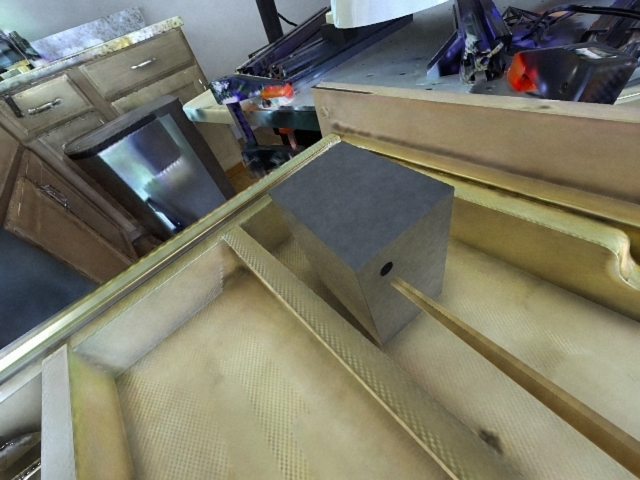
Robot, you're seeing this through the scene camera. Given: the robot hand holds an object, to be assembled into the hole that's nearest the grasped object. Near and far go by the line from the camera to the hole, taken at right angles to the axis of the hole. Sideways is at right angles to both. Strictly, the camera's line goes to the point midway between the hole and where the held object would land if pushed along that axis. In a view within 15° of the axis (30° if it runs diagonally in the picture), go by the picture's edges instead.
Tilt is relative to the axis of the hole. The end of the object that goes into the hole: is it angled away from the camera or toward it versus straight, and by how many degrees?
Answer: Toward the camera, 2°
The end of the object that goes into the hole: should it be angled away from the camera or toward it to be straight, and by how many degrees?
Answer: Away from the camera, 2°
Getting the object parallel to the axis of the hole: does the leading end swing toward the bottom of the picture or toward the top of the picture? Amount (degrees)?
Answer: 3° up
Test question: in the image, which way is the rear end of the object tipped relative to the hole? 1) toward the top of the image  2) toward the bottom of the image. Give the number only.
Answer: 1
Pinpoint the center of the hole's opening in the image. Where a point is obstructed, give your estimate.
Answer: (386, 268)
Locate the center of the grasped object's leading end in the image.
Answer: (393, 280)
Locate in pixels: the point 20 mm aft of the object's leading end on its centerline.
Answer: (457, 326)
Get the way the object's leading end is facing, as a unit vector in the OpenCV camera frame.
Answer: [-0.61, -0.48, 0.62]
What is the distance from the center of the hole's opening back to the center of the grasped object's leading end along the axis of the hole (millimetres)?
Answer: 4
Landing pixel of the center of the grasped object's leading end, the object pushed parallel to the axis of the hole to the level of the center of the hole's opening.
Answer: (382, 271)
